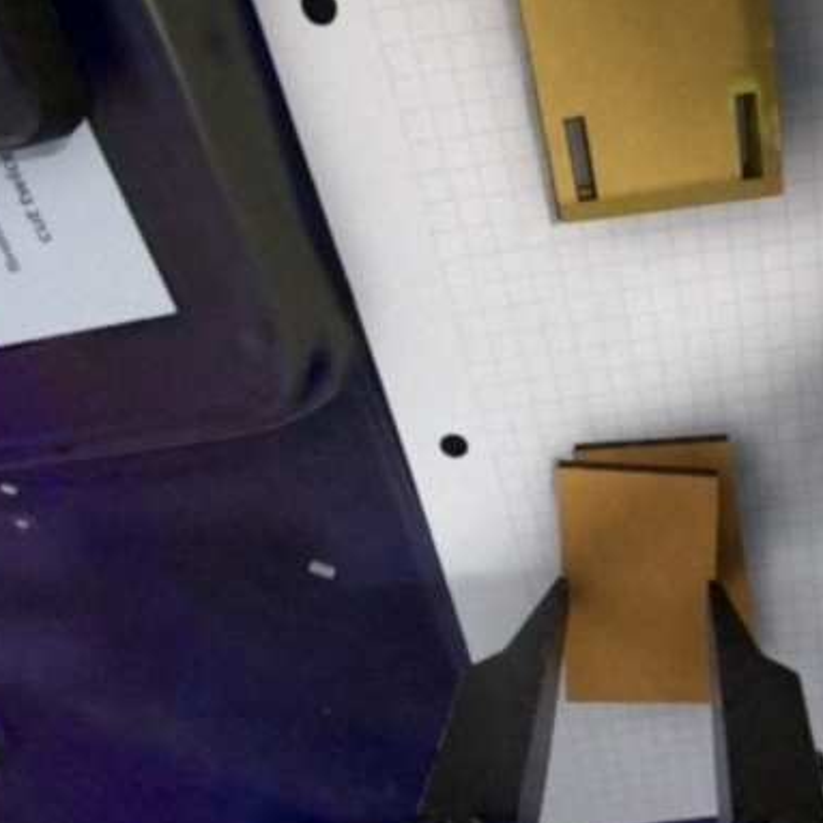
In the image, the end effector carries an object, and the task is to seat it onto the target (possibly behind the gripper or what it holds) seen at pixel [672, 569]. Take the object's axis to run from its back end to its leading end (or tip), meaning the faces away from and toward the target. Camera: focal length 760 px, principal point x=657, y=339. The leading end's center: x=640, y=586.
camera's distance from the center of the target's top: 16.6 cm
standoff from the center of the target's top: 1.1 mm
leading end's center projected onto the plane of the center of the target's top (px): x=641, y=582
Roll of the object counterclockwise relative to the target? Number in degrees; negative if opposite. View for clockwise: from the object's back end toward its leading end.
-8.3
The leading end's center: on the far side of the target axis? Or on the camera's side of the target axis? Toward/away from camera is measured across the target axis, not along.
far side
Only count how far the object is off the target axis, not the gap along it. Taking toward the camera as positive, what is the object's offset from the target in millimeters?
-3.7 mm
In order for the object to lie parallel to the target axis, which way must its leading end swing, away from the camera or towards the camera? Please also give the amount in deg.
away, 0.3°
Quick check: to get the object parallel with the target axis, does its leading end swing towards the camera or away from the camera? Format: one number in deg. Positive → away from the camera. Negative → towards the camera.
0.3
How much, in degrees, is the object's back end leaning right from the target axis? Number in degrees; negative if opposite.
-0.2
